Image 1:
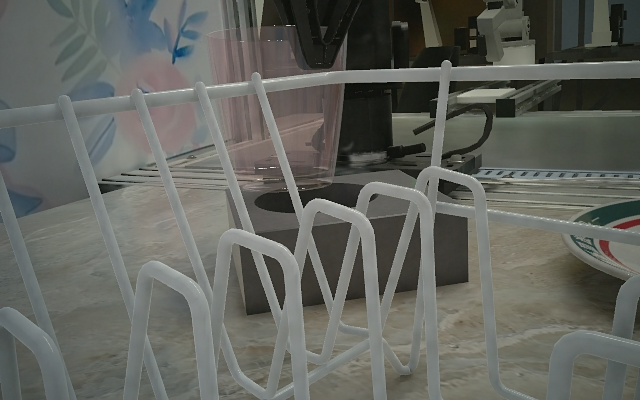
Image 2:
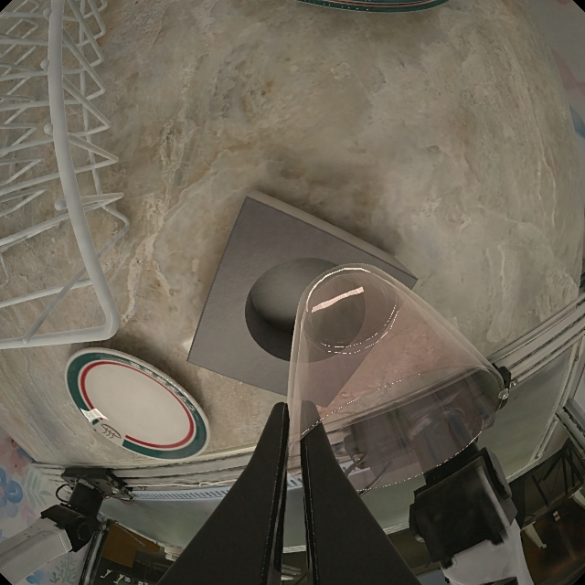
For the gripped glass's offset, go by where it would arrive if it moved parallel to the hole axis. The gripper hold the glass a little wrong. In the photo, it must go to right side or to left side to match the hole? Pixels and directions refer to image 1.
Right side
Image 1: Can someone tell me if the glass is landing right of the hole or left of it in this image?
It's landing left of it.
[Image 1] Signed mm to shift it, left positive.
-19.1 mm
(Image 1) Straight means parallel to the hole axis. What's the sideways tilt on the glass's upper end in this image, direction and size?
Right, 2.2°
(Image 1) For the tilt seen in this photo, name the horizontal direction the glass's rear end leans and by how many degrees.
Right, 2.2°
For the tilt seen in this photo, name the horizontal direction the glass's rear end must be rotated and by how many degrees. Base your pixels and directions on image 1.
Left, 2.2°
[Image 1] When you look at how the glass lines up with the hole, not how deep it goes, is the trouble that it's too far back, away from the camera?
Yes
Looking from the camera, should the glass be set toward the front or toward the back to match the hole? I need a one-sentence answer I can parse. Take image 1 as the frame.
It should be set toward the front.
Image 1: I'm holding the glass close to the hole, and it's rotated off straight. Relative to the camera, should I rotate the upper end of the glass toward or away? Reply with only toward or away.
toward
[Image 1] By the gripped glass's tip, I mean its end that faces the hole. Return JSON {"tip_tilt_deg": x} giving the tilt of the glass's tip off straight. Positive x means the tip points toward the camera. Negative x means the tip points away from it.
{"tip_tilt_deg": 4.7}
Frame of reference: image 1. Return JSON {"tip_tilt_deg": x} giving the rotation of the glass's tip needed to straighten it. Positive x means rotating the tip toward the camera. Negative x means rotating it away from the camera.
{"tip_tilt_deg": -4.7}
